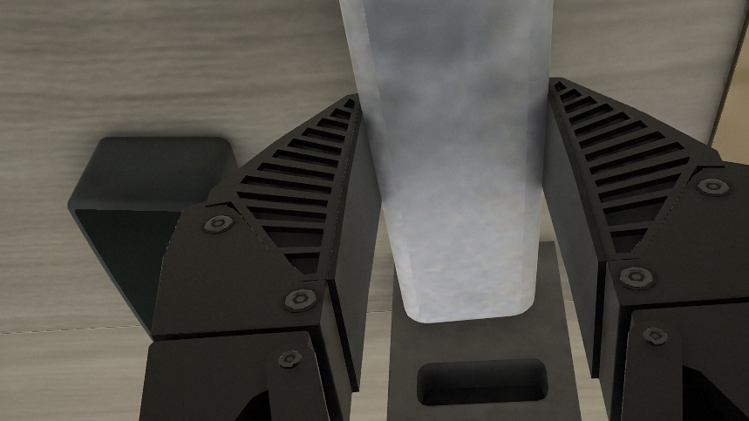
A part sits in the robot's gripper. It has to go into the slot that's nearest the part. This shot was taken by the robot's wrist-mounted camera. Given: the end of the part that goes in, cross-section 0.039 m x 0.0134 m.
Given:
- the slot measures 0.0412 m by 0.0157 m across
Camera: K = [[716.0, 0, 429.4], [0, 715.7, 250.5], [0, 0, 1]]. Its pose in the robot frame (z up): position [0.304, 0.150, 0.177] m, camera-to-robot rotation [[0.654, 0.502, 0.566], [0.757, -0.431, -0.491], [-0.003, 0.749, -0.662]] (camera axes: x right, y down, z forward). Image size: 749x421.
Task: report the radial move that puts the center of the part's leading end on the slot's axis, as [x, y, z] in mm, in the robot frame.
[1.5, 2.1, 14.3]
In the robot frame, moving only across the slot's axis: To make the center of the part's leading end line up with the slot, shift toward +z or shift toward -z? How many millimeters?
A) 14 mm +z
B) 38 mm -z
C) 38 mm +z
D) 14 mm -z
A
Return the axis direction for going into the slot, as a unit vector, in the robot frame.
[0.81, -0.58, 0.00]
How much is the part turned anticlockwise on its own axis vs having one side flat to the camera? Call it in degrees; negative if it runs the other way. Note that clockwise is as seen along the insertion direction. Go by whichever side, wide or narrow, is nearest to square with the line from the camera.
1
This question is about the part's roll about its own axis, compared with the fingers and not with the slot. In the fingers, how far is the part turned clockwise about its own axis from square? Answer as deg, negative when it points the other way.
-1
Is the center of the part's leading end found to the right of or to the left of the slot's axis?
Left
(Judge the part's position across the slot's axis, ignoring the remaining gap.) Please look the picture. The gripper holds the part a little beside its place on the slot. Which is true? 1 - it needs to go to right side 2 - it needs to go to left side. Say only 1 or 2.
1
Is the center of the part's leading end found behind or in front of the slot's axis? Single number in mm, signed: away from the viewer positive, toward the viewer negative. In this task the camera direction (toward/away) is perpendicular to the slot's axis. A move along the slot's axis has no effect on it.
14
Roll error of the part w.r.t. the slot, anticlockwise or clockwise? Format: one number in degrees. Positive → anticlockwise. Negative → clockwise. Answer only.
2
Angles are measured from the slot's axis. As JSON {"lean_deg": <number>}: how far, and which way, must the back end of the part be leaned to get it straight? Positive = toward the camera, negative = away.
{"lean_deg": -5}
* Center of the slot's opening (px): (481, 381)
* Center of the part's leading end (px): (468, 306)
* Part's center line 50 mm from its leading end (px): (460, 199)
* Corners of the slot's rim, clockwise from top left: (417, 363), (544, 357), (550, 400), (416, 406)
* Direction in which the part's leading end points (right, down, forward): [0.08, 0.60, 0.80]
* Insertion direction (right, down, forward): [0.09, 0.66, 0.75]
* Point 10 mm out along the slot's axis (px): (480, 364)
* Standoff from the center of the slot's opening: 21 mm
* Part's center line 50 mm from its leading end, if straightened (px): (458, 188)
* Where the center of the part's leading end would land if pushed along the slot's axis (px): (472, 344)
